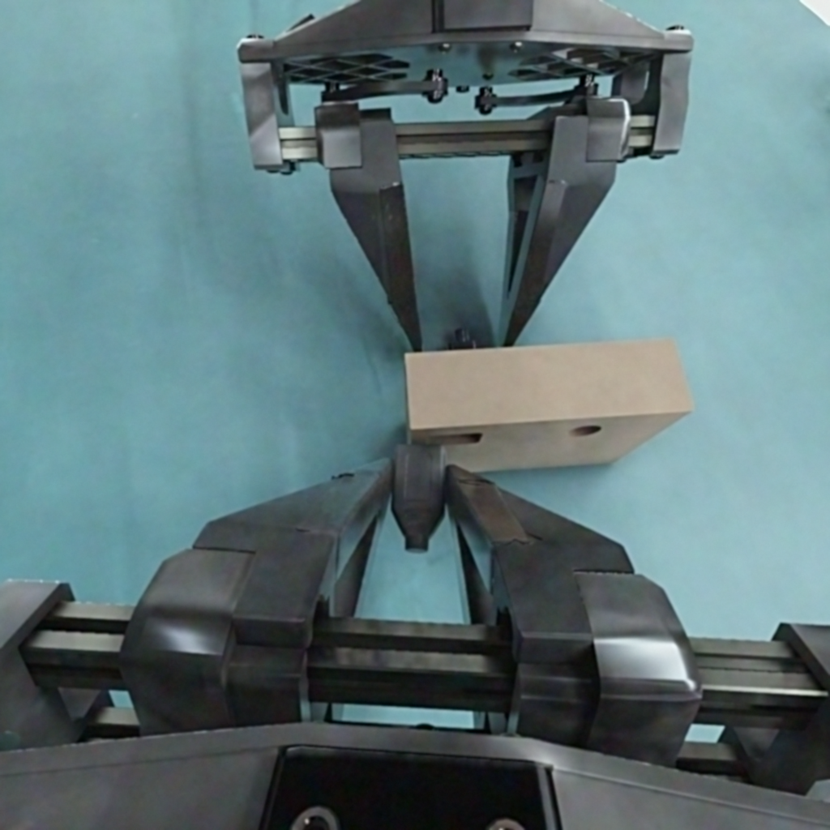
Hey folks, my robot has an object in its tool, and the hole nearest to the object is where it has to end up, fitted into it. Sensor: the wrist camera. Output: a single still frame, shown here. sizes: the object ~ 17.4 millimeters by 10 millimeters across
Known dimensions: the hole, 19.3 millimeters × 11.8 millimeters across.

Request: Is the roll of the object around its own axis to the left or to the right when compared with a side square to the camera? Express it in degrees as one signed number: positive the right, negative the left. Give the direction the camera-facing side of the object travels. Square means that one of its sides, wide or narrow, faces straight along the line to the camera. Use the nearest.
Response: -6

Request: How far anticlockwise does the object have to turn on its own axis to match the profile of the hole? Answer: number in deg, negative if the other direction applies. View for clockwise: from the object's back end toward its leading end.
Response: -6

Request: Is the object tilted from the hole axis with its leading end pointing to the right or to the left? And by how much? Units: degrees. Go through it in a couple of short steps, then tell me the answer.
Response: Leading end at [421, 448]
30 mm back along its center line: [417, 535]
If it were straight, that would be at [428, 536]
The difference has a component of 10.4 px to the left
At about 3.1 px/mm, that's 10.4 / 3.1 = 3.4 mm
Its back end leans asin(3.4 / 30) = 7° that way, so its leading end points to the right
Answer: 7° right

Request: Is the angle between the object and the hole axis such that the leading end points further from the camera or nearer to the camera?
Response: further

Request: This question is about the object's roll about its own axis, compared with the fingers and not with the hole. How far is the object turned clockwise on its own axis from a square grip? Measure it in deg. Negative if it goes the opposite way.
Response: -6

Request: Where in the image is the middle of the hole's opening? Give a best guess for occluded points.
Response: [453, 439]

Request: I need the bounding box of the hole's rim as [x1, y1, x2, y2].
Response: [424, 432, 483, 446]

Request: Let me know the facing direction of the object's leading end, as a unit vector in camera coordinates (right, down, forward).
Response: [0.05, -0.89, 0.46]

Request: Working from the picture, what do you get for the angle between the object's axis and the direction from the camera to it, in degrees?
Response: 67

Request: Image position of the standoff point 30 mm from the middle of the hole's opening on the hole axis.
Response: [462, 528]

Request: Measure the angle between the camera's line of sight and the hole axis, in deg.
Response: 73

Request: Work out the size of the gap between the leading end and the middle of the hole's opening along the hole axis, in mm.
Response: 1.3

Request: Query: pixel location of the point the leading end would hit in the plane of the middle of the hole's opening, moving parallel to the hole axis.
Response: [420, 445]

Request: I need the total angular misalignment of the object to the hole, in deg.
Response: 10
